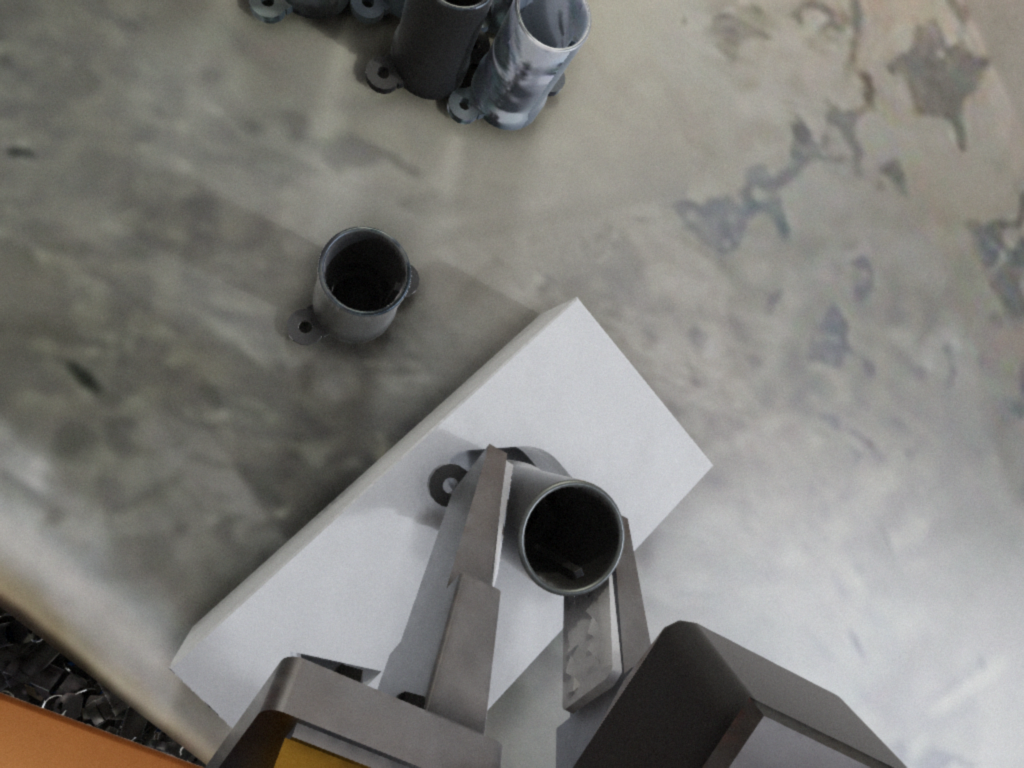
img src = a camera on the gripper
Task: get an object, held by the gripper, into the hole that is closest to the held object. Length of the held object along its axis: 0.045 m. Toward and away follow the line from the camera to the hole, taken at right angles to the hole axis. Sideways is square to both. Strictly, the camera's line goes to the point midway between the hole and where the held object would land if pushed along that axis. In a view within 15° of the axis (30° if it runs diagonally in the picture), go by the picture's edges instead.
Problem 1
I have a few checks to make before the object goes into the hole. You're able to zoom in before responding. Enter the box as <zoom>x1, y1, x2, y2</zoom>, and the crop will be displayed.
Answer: <zoom>200, 338, 630, 768</zoom>
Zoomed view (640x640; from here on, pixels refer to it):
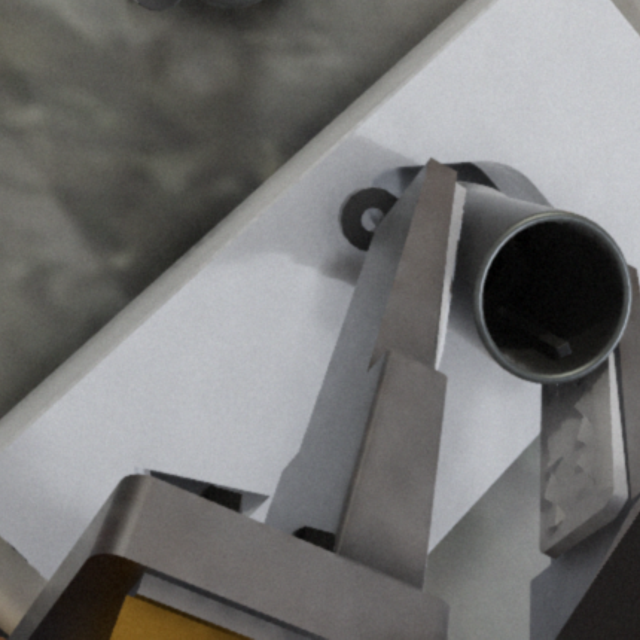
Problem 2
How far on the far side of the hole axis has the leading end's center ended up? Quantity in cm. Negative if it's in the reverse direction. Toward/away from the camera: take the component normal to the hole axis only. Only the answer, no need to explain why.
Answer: -0.65
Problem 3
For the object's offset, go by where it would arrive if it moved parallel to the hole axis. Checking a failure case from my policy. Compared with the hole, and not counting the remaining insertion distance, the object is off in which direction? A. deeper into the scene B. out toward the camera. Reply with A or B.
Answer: B
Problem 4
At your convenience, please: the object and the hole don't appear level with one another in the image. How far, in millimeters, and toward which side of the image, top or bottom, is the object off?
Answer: Toward the bottom, 4.8 mm
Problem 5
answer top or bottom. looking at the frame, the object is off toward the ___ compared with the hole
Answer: bottom
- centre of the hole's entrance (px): (481,233)
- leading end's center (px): (454,252)
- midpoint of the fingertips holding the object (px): (505,253)
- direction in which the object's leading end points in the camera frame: [-0.29, 0.06, 0.96]
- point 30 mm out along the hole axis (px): (542,254)
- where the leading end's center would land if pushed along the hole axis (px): (439,245)
